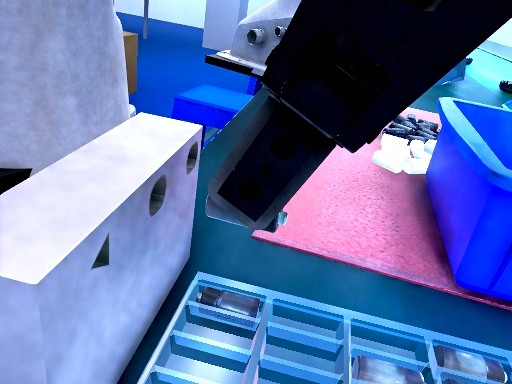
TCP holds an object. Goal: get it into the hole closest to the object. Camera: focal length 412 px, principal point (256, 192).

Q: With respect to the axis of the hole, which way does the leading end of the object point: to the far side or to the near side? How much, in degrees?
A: 5° to the far side
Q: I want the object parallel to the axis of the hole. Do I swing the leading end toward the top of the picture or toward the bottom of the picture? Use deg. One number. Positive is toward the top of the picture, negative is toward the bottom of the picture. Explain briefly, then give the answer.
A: Leading end at (211, 199)
20 mm back along its center line: (267, 214)
If it were straight, that would be at (268, 212)
The difference has a component of 2.1 px toward the bottom of the picture
At about 3.02 px/mm, that's 2.1 / 3.02 = 0.7 mm
Its rear end leans asin(0.7 / 20) = 2° that way, so its leading end points toward the top of the picture
So: -2
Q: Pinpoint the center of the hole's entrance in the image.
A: (158, 195)
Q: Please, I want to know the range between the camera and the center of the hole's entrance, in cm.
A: 14.3 cm
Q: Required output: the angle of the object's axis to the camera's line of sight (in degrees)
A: 74
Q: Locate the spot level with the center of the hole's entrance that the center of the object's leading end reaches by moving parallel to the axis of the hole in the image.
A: (161, 187)
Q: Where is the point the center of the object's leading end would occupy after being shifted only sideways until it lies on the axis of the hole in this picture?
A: (208, 207)
